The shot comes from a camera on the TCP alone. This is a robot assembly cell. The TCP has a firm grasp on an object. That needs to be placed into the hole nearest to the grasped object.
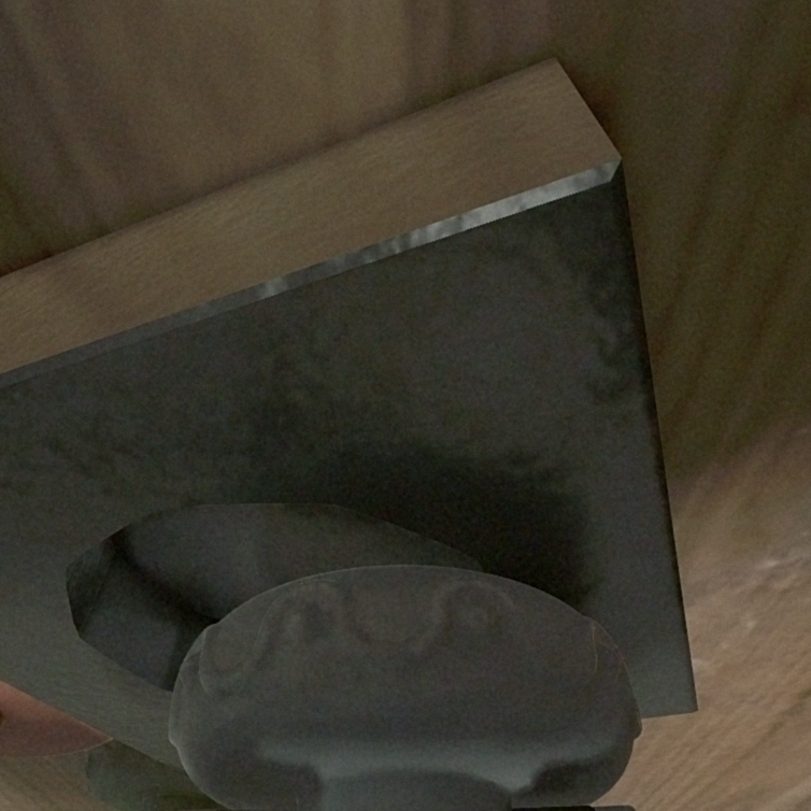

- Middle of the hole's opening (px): (293, 634)
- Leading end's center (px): (404, 658)
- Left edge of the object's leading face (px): (214, 649)
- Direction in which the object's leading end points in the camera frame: [0.00, -0.68, 0.73]
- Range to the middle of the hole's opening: 10.1 cm
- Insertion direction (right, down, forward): [0.01, -0.68, 0.74]
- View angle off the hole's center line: 64°
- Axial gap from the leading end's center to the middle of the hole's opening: 4 mm
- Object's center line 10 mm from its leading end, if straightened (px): (404, 731)
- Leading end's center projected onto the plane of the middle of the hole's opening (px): (405, 634)
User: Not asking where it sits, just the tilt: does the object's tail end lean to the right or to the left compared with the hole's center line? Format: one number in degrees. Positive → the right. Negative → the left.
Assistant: 0
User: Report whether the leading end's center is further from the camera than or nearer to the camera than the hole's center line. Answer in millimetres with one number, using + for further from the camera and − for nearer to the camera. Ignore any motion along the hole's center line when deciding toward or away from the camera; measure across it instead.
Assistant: -2
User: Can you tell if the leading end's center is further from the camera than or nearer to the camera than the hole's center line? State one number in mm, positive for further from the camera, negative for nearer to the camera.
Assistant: -2
